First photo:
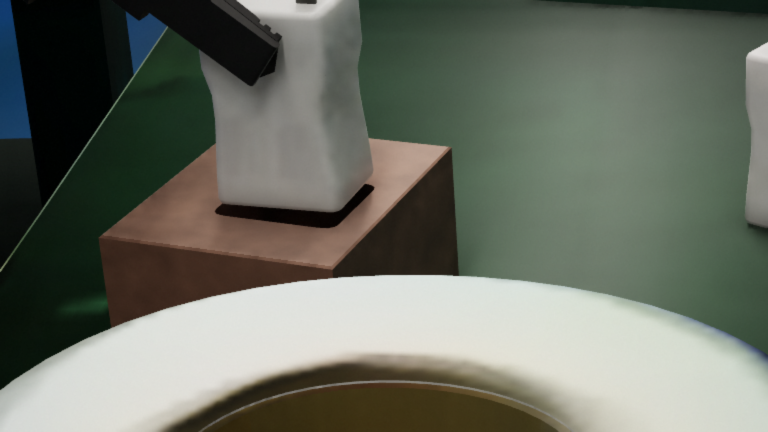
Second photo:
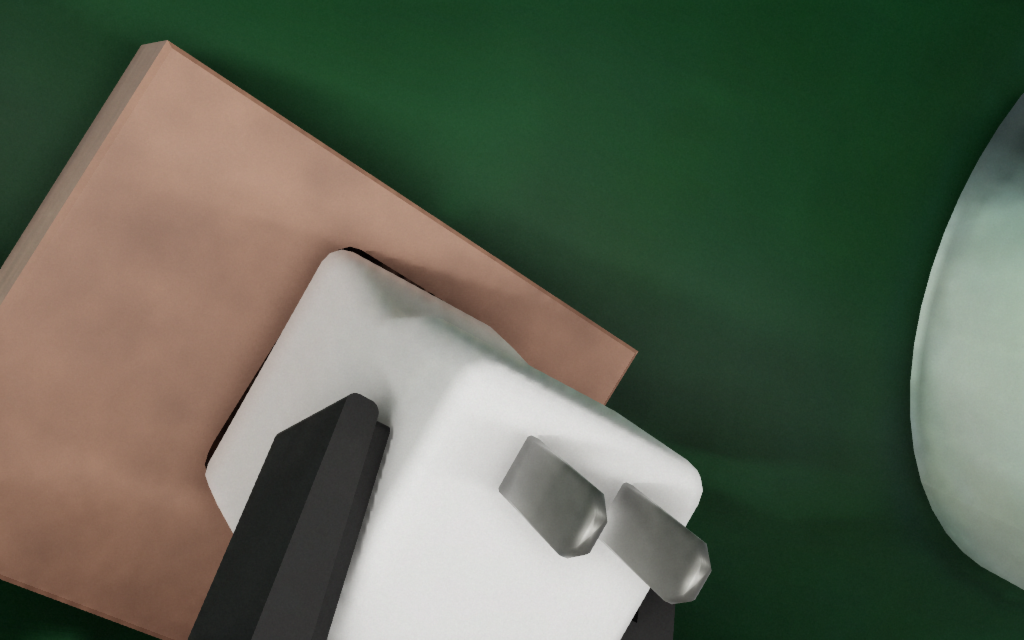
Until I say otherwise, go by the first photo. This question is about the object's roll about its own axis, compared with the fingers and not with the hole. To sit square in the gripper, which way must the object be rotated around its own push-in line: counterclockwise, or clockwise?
It must be rotated clockwise, by 2 degrees.

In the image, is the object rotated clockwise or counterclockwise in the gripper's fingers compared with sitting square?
counterclockwise

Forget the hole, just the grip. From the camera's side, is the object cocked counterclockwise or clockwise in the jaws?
counterclockwise

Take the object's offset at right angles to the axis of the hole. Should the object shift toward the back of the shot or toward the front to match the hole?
Toward the front

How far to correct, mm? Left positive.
1 mm

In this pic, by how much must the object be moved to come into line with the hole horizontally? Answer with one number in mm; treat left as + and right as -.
+1 mm

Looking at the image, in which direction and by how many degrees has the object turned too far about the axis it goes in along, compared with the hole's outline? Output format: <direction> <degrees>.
counterclockwise 3

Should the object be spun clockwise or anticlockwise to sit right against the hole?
clockwise
